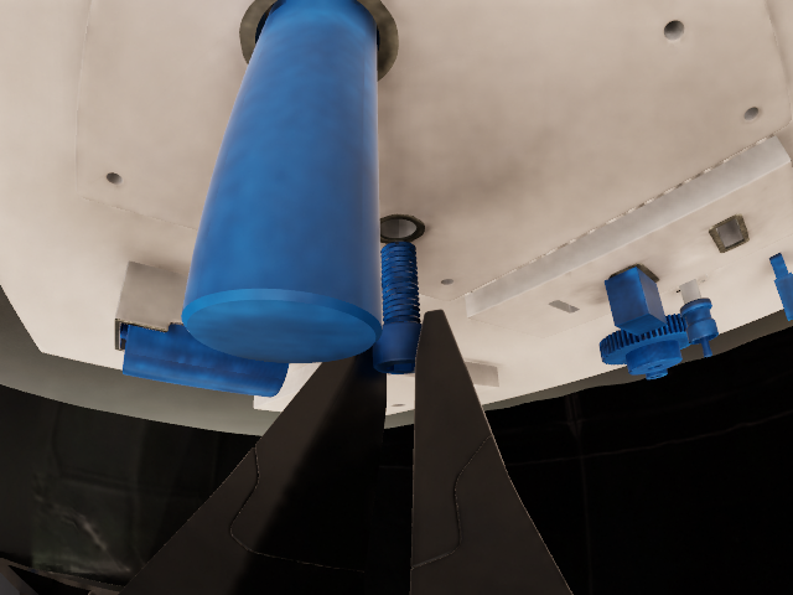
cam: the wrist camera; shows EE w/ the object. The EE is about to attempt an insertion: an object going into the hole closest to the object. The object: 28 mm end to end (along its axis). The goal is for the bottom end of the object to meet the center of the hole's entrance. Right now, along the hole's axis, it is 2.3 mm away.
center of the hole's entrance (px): [397, 230]
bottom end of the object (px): [398, 249]
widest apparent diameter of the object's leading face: 35 px
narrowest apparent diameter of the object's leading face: 18 px
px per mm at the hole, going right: 4.4
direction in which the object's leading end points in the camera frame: [-0.04, -0.92, 0.39]
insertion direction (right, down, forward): [-0.04, -0.91, 0.41]
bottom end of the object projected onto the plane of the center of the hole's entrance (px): [397, 241]
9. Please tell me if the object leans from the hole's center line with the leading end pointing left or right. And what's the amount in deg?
0 degrees
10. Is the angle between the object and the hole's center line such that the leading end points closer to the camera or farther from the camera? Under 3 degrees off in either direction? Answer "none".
none
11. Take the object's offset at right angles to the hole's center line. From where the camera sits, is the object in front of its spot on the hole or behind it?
behind
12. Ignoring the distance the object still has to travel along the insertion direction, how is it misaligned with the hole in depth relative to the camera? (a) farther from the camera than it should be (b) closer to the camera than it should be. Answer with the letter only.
a
